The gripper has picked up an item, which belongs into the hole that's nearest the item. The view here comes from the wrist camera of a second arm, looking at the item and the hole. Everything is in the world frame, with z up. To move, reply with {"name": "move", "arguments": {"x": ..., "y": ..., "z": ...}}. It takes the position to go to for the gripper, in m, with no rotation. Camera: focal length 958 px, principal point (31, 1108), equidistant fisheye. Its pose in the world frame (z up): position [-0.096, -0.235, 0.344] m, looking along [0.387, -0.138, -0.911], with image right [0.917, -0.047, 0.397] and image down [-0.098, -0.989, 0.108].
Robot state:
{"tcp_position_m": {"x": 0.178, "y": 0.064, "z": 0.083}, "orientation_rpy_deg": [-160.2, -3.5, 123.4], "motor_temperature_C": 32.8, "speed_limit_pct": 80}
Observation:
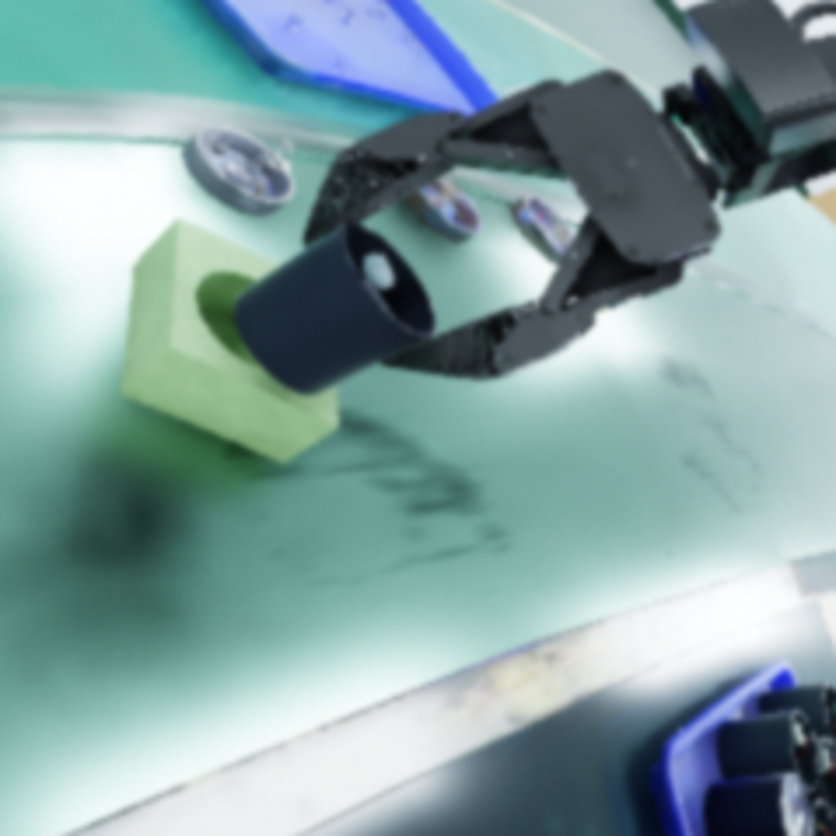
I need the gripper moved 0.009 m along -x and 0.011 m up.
{"name": "move", "arguments": {"x": 0.169, "y": 0.064, "z": 0.094}}
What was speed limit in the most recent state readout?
80%
